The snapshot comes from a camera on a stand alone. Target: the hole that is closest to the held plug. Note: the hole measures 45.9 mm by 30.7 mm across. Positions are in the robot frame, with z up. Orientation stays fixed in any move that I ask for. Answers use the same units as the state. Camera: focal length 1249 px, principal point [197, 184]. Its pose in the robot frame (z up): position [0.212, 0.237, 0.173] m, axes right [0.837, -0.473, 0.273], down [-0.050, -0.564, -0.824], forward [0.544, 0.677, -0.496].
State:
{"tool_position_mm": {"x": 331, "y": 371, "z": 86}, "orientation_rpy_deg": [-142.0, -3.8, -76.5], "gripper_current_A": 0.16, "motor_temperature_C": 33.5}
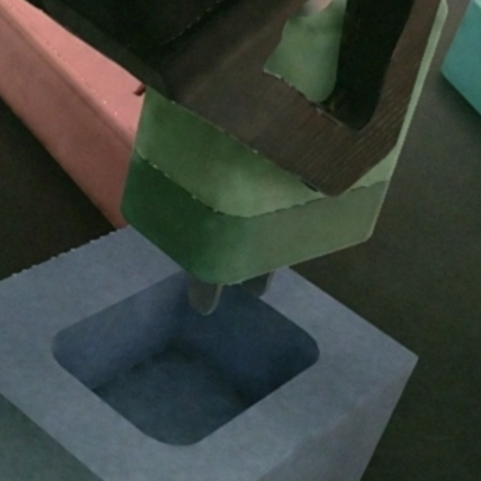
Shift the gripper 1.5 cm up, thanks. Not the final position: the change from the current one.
{"x": 0, "y": 0, "z": 15}
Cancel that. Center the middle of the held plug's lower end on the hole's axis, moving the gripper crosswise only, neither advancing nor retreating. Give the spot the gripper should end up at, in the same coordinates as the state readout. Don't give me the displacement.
{"x": 324, "y": 367, "z": 86}
